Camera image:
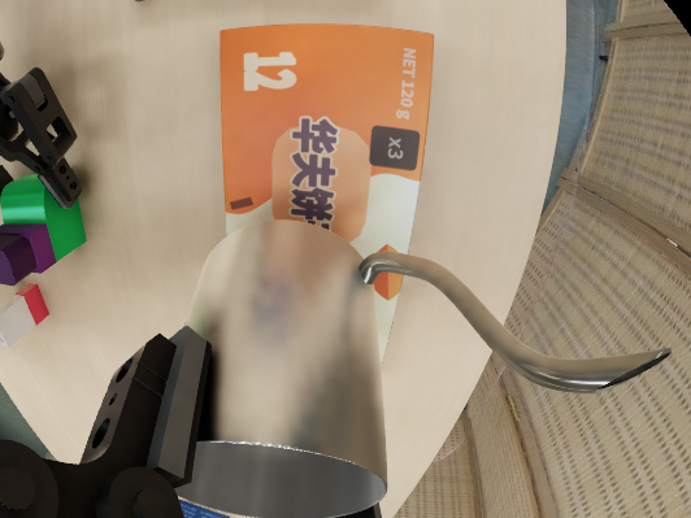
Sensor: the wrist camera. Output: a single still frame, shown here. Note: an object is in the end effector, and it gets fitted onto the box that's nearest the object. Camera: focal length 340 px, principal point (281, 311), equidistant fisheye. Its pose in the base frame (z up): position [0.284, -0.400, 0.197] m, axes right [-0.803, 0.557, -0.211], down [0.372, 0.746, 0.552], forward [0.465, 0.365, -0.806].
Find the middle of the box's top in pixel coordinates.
(313, 270)

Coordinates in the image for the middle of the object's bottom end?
(286, 296)

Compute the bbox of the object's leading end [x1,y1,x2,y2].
[201, 218, 373, 353]

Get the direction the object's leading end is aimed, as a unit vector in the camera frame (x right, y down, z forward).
[0.08, -0.67, 0.74]

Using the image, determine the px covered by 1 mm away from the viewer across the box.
1.8

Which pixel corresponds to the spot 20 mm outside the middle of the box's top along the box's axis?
(307, 291)

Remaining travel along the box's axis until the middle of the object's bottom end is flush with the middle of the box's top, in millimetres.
27 mm

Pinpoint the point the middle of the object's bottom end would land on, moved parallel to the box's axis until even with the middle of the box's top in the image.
(297, 267)

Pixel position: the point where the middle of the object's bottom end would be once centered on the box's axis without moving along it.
(304, 300)

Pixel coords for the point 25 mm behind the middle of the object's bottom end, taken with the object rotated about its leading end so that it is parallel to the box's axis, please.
(272, 333)

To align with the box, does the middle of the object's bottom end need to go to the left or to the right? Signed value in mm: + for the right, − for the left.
+8

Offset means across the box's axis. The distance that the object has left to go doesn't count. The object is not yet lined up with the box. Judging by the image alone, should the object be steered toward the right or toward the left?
Toward the right

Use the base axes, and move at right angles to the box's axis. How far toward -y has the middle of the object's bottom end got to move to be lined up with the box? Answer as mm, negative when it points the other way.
-5

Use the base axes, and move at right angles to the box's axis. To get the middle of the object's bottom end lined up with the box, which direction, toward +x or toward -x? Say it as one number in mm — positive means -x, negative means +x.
+6

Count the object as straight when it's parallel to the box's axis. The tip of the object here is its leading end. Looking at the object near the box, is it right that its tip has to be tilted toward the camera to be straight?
No

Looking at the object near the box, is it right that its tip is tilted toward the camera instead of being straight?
Yes

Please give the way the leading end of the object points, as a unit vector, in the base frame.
[0.03, -0.18, -0.98]

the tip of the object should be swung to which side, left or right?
right

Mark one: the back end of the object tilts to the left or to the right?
right

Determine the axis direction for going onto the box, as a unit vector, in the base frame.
[0.00, 0.00, -1.00]
